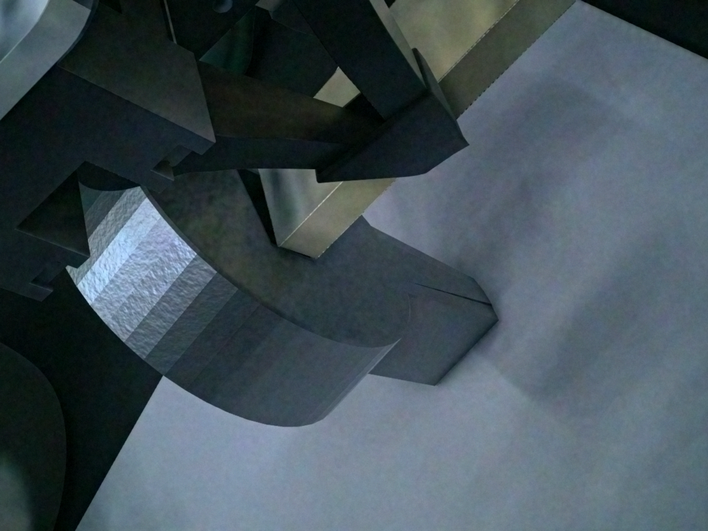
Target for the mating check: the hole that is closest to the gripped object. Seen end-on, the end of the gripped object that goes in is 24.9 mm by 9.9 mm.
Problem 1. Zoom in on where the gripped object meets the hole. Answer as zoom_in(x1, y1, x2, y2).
zoom_in(150, 0, 570, 420)
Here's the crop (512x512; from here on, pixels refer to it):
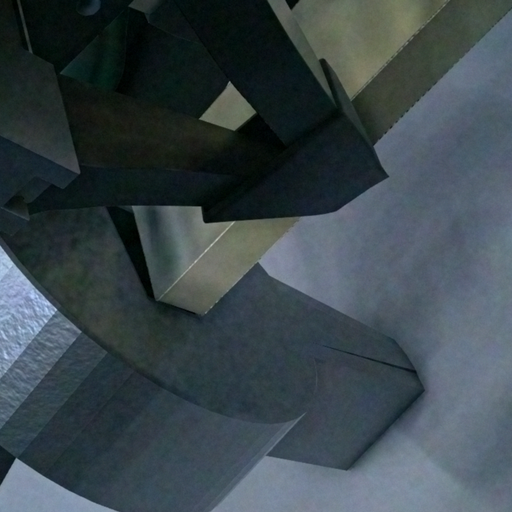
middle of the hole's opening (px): (148, 256)
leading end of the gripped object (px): (164, 257)
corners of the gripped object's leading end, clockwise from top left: (128, 198), (173, 215), (201, 318), (155, 303)
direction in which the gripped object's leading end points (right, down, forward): [-0.61, 0.60, 0.52]
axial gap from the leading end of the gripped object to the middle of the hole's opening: 3 mm
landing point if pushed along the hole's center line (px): (155, 269)
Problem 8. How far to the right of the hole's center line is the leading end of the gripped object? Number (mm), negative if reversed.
2
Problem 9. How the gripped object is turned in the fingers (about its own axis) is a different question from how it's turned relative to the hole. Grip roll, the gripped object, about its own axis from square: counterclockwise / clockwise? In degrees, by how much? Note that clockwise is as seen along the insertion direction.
clockwise, 2°
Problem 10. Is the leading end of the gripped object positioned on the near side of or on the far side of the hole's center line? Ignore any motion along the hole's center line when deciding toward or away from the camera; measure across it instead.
near side
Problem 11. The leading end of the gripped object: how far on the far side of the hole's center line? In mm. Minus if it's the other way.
-2
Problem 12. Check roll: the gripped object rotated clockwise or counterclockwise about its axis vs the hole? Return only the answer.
clockwise
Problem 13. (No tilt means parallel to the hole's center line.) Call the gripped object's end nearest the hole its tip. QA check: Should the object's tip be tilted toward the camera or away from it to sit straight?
The tip should be tilted 10° toward the camera.
